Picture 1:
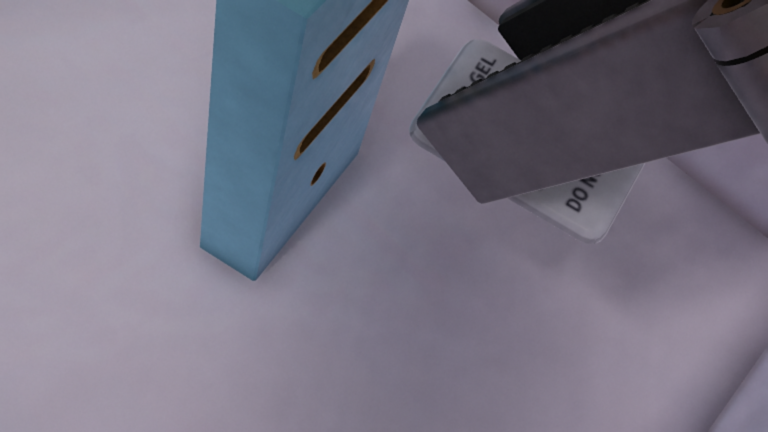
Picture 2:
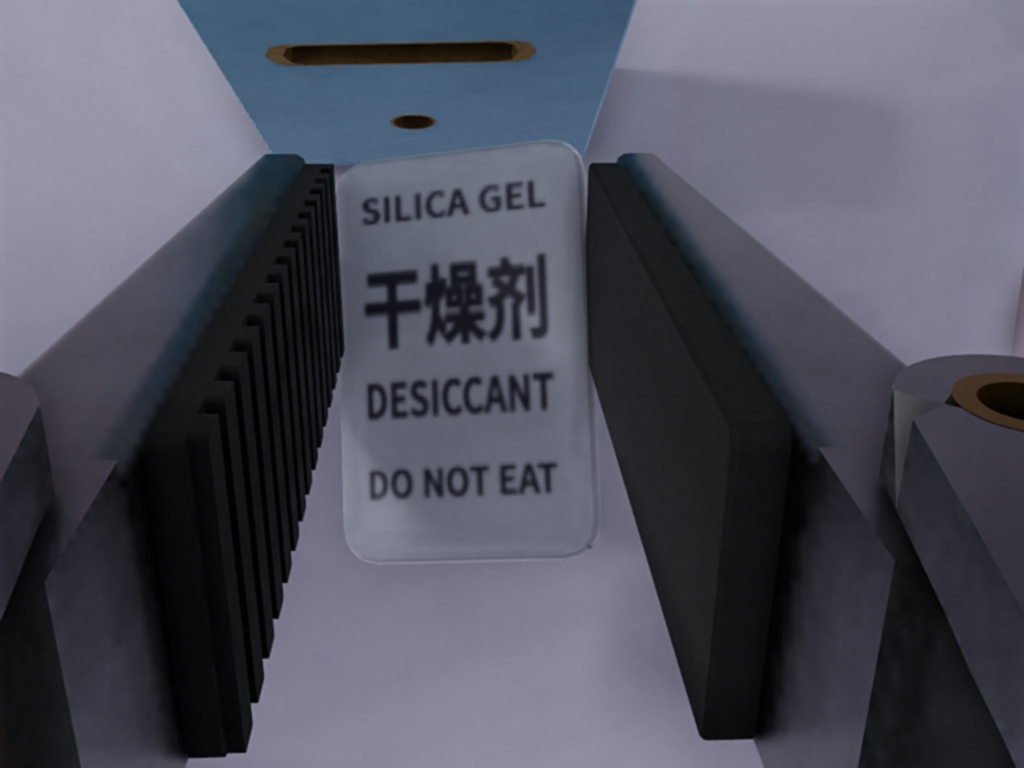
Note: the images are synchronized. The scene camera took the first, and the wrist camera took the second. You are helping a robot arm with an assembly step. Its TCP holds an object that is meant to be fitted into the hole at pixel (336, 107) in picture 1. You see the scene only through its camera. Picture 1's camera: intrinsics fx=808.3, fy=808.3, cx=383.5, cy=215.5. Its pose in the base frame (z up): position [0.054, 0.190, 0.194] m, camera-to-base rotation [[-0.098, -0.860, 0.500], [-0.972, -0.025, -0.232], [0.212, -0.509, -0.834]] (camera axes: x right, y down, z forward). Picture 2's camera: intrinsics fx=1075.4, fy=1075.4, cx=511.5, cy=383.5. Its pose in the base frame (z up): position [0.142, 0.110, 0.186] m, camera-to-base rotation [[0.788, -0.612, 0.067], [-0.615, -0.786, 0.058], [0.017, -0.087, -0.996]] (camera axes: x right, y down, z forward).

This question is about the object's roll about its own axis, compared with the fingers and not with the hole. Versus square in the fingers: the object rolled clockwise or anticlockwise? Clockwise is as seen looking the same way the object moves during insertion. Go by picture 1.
anticlockwise
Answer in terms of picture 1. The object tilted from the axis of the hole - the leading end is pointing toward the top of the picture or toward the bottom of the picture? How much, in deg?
down, 0.7 degrees
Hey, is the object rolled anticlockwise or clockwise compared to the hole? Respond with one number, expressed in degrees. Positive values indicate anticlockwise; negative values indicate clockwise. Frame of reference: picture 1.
15.9
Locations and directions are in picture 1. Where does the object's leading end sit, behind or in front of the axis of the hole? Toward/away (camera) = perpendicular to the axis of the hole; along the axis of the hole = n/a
in front
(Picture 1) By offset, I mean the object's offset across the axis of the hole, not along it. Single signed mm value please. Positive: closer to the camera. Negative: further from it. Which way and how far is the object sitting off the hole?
7.6
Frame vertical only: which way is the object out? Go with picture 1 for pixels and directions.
Toward the top
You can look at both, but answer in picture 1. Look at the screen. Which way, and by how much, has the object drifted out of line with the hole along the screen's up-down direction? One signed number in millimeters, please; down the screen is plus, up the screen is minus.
-15.7 mm
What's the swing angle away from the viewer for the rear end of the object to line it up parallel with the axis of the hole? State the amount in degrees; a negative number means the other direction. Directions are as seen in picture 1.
0.4
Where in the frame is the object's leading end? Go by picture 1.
(437, 83)
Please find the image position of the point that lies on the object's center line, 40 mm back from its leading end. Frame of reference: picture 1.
(605, 181)
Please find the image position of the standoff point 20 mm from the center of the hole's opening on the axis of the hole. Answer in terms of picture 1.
(412, 154)
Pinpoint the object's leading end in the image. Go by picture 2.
(456, 150)
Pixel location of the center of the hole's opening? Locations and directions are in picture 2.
(401, 53)
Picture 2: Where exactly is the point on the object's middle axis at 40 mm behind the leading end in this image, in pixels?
(468, 513)
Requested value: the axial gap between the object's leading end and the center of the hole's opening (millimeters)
17.7 mm
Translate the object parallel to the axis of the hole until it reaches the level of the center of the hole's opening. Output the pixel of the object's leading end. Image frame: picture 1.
(366, 40)
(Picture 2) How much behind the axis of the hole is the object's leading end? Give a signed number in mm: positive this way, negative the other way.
-16.3
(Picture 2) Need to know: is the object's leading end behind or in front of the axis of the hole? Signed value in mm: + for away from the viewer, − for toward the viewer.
-16.3
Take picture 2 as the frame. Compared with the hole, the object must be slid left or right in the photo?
Left
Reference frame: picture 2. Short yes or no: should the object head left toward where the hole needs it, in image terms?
Yes
